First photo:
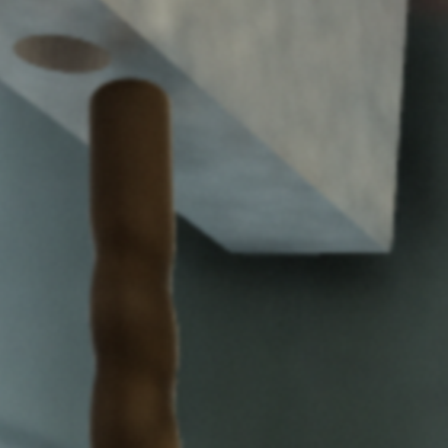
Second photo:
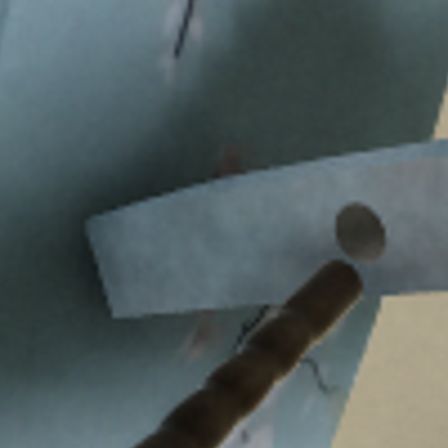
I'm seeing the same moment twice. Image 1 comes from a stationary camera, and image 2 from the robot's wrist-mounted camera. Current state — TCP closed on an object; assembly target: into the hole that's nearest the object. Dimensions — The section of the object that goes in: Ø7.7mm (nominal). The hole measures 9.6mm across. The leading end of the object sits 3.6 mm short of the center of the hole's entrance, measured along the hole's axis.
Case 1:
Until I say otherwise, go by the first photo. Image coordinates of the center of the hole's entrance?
(62, 54)

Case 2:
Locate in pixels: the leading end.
(129, 95)

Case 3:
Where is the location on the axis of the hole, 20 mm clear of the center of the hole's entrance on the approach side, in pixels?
(35, 250)

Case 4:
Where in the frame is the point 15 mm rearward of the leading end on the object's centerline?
(131, 234)

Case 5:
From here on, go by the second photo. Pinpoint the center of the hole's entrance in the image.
(360, 233)

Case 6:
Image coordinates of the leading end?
(342, 279)

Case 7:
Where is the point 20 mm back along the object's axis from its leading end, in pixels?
(286, 336)

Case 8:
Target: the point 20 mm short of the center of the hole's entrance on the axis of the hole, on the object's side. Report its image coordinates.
(283, 262)

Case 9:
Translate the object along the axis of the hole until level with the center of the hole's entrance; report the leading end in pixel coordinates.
(355, 274)

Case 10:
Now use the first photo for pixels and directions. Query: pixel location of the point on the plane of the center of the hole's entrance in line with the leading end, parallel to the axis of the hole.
(133, 60)

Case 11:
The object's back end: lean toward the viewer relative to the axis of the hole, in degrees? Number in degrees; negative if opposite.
12

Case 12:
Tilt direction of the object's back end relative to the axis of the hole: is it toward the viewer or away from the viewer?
toward

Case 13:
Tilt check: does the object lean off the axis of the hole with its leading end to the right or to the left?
left

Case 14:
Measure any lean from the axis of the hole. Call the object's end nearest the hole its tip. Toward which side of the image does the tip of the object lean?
Left

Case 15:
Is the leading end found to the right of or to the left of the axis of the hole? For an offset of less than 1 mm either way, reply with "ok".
right

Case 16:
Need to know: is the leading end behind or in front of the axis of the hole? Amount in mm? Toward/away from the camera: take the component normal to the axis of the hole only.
0.7 mm in front

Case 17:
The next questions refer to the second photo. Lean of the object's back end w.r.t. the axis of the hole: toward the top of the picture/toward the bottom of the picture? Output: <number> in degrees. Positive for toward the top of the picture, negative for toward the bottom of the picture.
-13

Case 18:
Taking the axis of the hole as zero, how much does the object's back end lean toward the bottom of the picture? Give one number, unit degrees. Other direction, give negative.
13

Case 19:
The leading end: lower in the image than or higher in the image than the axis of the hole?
lower

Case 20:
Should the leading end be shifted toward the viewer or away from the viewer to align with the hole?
toward
